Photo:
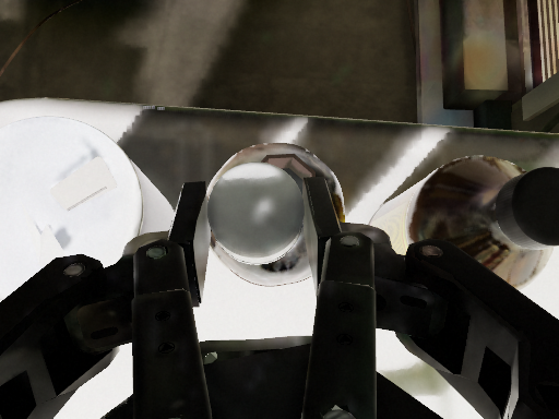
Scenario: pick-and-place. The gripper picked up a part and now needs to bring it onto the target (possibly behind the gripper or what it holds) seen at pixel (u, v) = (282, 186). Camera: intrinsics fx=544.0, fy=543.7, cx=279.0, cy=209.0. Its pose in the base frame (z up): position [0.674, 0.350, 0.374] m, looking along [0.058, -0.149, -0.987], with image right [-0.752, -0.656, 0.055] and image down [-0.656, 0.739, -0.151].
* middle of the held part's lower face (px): (257, 218)
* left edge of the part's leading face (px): (211, 218)
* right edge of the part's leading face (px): (302, 219)
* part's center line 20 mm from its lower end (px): (256, 209)
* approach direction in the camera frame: [-0.05, 0.15, 0.99]
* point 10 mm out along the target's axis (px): (284, 181)
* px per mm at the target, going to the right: 2.8
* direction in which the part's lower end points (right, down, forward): [-0.04, 0.16, 0.99]

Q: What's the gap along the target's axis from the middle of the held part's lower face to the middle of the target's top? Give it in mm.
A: Hard to tell from nearly end-on: roughly 0 to 13 mm. A look from the side would settle it.
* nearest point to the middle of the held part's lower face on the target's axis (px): (284, 183)
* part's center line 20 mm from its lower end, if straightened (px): (258, 209)
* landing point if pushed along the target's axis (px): (256, 221)

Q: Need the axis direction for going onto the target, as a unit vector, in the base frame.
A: [0.00, 0.00, -1.00]

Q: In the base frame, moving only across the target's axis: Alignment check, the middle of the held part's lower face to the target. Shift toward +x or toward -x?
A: +x

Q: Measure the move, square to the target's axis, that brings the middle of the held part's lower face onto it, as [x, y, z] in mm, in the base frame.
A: [1.3, -15.3, 0.0]

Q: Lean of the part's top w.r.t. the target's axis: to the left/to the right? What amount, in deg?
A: left, 1°

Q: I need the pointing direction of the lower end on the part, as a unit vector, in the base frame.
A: [-0.02, 0.00, -1.00]

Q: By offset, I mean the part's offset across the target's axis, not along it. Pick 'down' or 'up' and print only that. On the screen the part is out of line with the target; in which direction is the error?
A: down
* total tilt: 1°
